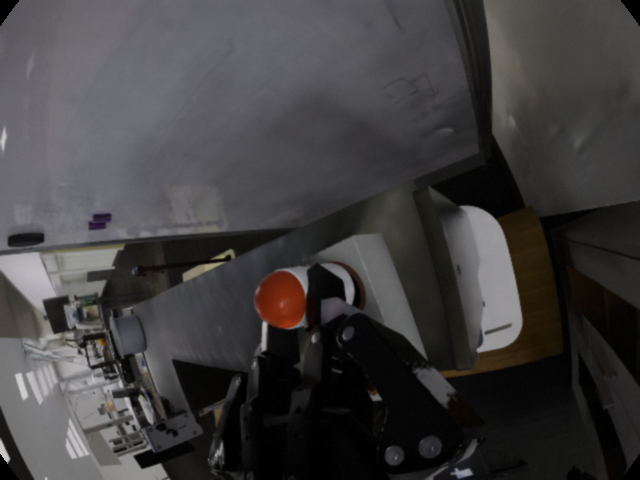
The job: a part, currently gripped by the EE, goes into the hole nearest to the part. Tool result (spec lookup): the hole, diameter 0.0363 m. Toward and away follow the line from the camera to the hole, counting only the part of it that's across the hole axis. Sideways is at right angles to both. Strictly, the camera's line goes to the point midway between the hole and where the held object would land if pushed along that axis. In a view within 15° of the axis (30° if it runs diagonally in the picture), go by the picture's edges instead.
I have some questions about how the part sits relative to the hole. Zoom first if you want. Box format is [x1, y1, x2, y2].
[250, 200, 400, 350]
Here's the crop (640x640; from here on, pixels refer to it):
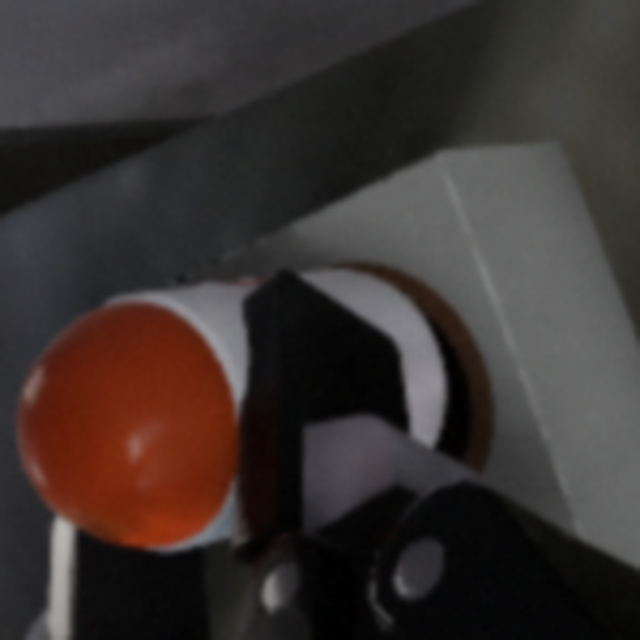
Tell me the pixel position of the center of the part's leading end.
x=349, y=384
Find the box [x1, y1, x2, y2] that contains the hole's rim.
[272, 287, 471, 514]
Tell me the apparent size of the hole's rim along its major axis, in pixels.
233 px
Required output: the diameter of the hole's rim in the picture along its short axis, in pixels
191 px
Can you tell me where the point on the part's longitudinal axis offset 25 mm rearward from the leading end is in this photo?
x=249, y=404
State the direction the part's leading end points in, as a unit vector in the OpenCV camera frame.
[0.57, 0.05, 0.82]
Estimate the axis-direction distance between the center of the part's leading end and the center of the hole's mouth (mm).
3 mm
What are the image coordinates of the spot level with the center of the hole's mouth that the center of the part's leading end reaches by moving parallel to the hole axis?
x=361, y=379
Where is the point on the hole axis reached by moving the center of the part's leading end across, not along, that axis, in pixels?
x=355, y=406
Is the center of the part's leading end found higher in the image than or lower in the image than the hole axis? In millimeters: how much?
higher, 4 mm
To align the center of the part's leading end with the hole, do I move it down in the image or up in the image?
down
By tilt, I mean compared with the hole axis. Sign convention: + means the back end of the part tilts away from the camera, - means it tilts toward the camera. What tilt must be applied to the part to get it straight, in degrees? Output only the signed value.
+3
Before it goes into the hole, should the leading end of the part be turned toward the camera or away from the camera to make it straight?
toward
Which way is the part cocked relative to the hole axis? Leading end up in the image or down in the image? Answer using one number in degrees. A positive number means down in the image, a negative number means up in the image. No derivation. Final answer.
5
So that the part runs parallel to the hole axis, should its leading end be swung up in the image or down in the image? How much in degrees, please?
up, 5°
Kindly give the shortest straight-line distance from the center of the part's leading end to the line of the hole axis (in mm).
4 mm
